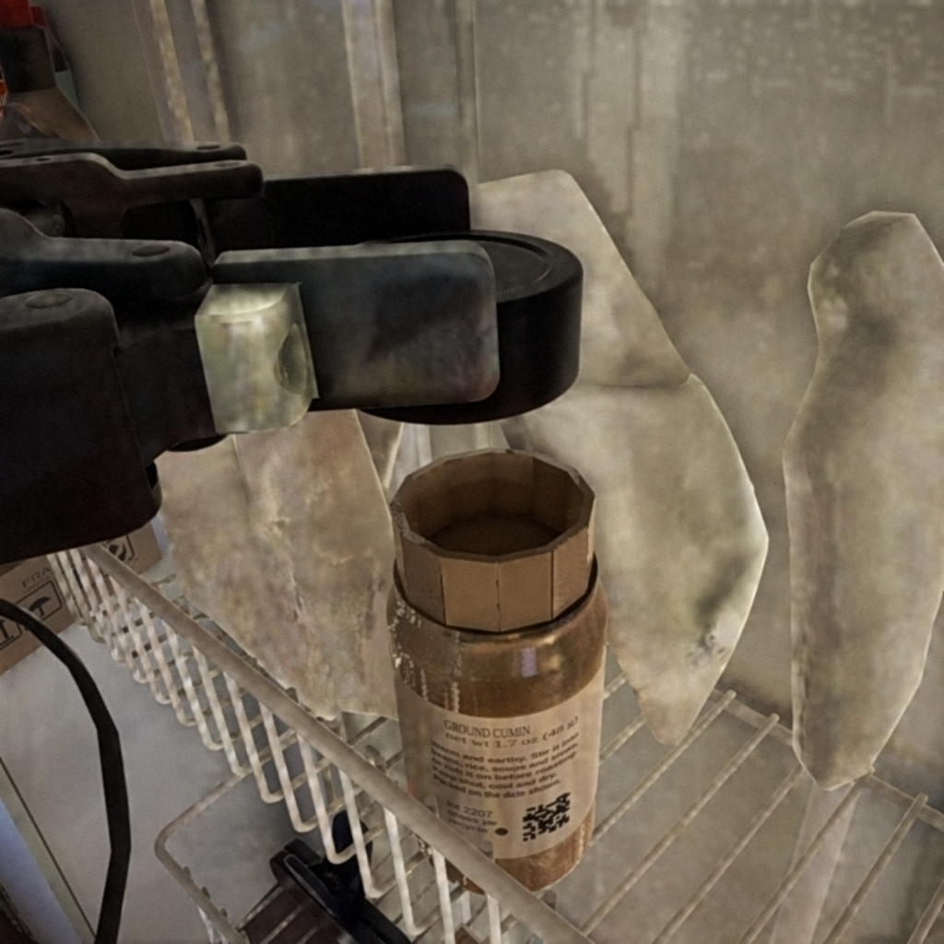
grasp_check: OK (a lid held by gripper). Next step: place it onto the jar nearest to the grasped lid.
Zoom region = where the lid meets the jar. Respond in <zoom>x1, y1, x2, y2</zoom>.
<zoom>200, 250, 730, 780</zoom>
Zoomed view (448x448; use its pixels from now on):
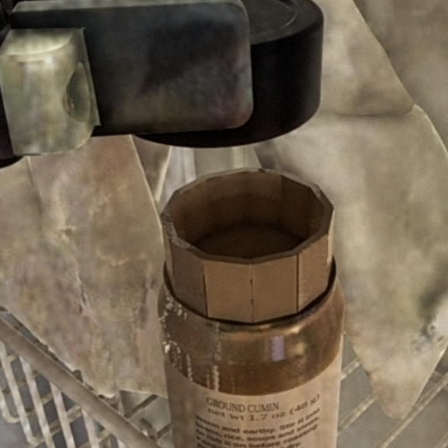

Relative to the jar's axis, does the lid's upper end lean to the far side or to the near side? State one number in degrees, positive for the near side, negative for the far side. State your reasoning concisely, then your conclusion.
Lower end at [213, 99]
10 mm back along its center line: [211, 53]
If it were straight, that would be at [211, 54]
The difference has a component of 0.4 px to the far side
At about 1.86 px/mm, that's 0.4 / 1.86 = 0.2 mm
Its upper end leans asin(0.2 / 10) = 1° that way, so its lower end points to the near side
So: -1

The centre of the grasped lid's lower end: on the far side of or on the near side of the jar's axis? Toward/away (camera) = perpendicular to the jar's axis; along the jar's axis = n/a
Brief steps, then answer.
Lower end at [213, 99], jar at [247, 210]
Gap along the axis ≈ 26.4 mm
Pushed straight on, it lands at [219, 204]
Its miss has a component of 7.4 px to the far side
Scale that way ≈ 2.45 px/mm
Offset = 7.4 / 2.45 = 3.0 mm
So: far side
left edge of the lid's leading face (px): [107, 103]
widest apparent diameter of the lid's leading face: 213 px
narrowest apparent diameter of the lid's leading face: 88 px
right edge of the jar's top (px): [333, 206]
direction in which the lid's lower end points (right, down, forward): [0.03, 0.86, 0.52]
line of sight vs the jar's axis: 56 degrees
